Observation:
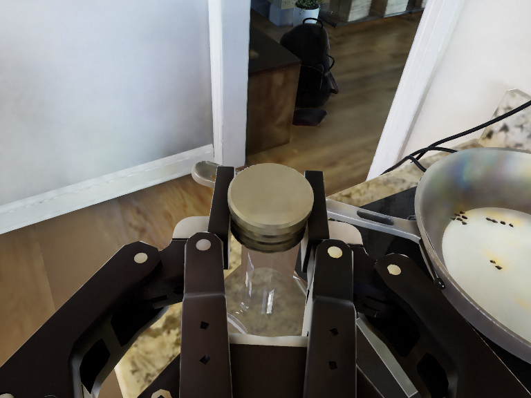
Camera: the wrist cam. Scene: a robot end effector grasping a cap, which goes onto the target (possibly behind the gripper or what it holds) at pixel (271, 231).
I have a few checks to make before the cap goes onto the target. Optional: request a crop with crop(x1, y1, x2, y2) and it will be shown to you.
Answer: crop(200, 170, 340, 310)
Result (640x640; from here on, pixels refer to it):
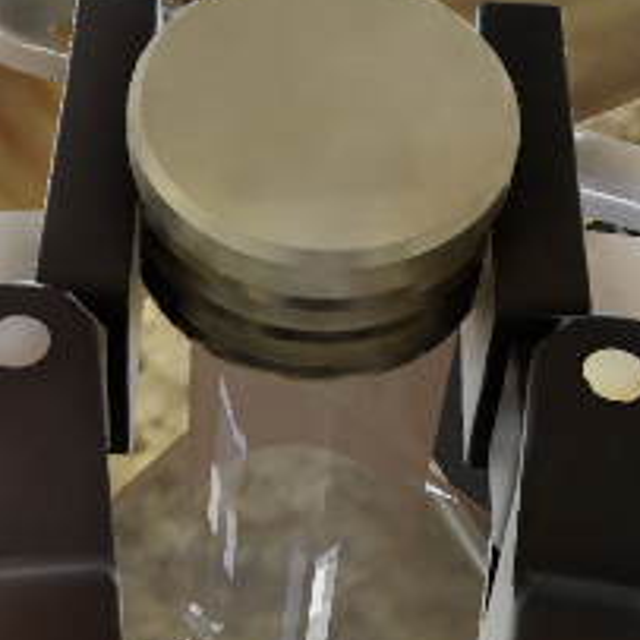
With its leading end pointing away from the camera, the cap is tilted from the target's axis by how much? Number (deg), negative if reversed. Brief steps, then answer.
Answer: If it were straight, the cap would be seen about 42° from end-on
It's seen about 37° from end-on
Its rear end leans 42 - 37 = 5° towards the camera, so its leading end points away from the camera
=> 5
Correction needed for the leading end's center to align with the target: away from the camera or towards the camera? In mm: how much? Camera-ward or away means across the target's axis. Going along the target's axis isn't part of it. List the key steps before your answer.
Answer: Leading end at (312, 228), target at (328, 282)
Gap along the axis ≈ 11.4 mm
Pushed straight on, it lands at (303, 312)
Its miss has a component of 32.6 px towards the camera
Scale that way ≈ 8.53 px/mm
Offset = 32.6 / 8.53 = 3.8 mm
=> 3.8 mm away
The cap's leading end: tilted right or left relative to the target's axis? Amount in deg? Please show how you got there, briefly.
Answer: Leading end at (312, 228)
10 mm back along its center line: (319, 155)
If it were straight, that would be at (320, 147)
The difference has a component of 0.1 px left
At about 12.29 px/mm, that's 0.1 / 12.29 = 0.0 mm
Its rear end leans asin(0.0 / 10) = 0° that way
=> 0 degrees
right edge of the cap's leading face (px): (492, 248)
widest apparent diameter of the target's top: 271 px
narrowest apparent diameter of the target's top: 208 px
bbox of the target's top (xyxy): [193, 183, 463, 392]
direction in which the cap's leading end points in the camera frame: [-0.06, 0.64, 0.77]
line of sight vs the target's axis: 40 degrees
